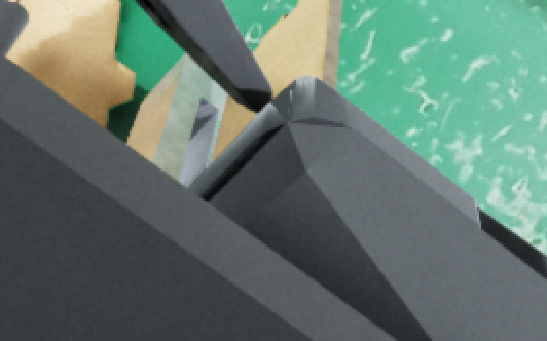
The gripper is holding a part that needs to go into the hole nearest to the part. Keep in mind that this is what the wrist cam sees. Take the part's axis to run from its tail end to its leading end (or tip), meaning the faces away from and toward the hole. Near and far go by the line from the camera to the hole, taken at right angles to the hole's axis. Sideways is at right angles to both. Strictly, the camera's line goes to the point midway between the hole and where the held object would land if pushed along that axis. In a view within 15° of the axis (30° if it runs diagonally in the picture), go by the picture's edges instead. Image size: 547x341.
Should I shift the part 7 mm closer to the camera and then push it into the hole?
Not yet. Swing the part's tail end 3 degrees farther from the camera, pivoting on its leading end. Then make that move, and push it straight in.
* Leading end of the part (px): (221, 147)
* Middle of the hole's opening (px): (191, 179)
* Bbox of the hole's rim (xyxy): [153, 96, 219, 290]
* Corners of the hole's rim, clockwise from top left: (201, 96), (219, 109), (177, 290), (153, 273)
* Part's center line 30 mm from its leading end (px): (329, 39)
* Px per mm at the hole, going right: 5.5
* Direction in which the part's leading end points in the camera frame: [-0.61, 0.64, 0.48]
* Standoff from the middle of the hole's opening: 6 mm
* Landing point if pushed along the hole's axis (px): (203, 166)
